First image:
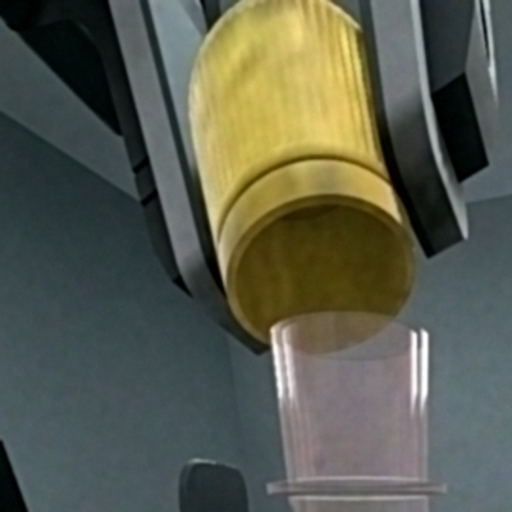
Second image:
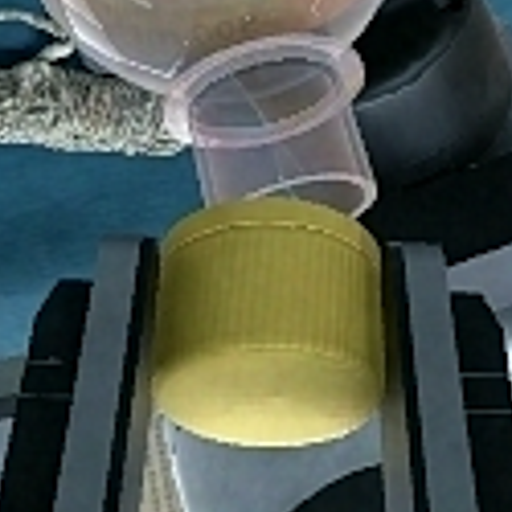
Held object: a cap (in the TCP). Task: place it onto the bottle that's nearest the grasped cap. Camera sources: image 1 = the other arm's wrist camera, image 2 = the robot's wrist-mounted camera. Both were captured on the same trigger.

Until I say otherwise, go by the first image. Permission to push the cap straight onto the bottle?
Not yet. Tilt the cap's rear end 8.9° right and 17.4° closer to the camera, pivoting on its leading end. Move the cap 3.8 mm right and 4.7 mm closer to the camera. Then guide it straight on.
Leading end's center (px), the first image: (323, 288)
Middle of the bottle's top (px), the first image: (349, 338)
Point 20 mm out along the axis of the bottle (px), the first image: (339, 138)
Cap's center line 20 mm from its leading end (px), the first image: (291, 121)
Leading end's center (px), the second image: (270, 259)
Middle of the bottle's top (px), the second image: (295, 213)
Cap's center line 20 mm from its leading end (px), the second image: (266, 401)
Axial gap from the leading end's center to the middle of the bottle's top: 6.7 mm
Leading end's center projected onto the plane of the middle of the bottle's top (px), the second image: (259, 215)
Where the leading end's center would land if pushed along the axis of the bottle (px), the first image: (327, 345)

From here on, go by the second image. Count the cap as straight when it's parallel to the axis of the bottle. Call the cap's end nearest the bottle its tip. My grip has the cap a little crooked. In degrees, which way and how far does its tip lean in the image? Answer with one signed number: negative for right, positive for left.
-13.8°

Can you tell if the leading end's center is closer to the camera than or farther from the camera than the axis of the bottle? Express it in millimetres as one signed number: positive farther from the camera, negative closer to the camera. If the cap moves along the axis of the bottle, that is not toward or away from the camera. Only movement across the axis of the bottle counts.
-3.3
